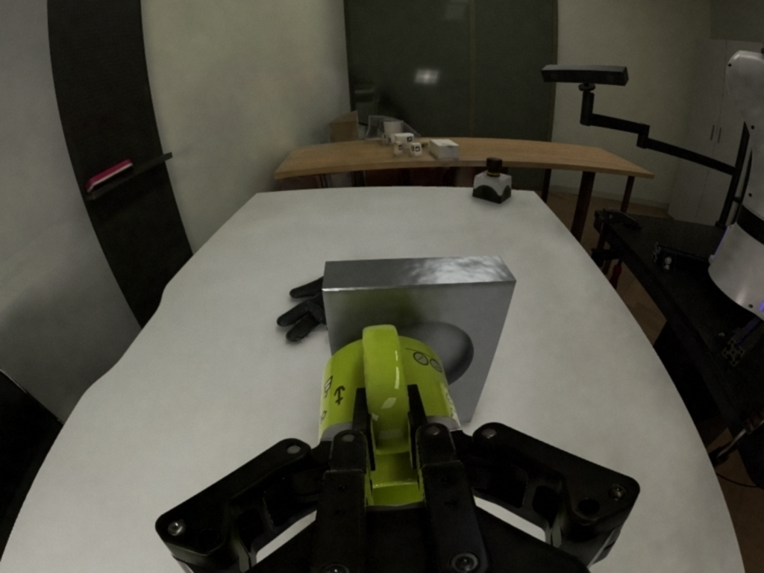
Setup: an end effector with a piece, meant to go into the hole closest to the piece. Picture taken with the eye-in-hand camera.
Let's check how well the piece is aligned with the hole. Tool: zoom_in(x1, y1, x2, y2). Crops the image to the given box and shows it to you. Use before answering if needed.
zoom_in(190, 223, 540, 573)
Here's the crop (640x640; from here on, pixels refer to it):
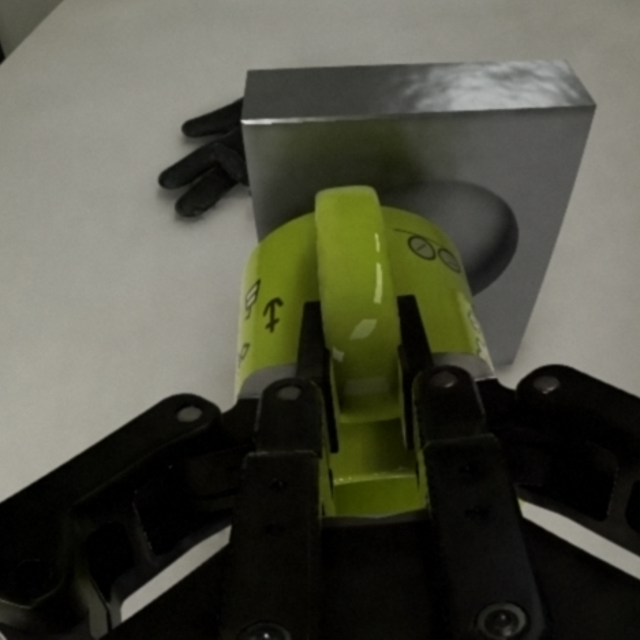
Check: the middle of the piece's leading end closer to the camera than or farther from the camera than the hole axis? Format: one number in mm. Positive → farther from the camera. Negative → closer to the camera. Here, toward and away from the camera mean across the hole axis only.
-11
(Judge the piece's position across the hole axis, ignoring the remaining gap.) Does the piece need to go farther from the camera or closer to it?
Farther from the camera, by 11 mm.
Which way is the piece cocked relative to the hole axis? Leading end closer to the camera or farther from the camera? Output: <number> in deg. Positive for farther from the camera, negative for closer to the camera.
1
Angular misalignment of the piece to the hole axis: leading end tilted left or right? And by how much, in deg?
1° left
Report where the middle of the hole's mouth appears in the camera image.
[419, 255]
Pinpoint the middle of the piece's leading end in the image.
[352, 284]
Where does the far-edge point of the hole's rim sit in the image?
[424, 313]
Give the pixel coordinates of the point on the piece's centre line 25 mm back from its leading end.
[358, 338]
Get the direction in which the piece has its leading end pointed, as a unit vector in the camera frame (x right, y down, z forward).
[-0.08, -0.56, 0.83]
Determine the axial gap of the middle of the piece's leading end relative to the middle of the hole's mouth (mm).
19
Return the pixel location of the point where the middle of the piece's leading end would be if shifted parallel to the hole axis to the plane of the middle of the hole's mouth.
[349, 248]
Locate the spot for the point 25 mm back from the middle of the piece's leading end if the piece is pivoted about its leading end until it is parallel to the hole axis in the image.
[358, 339]
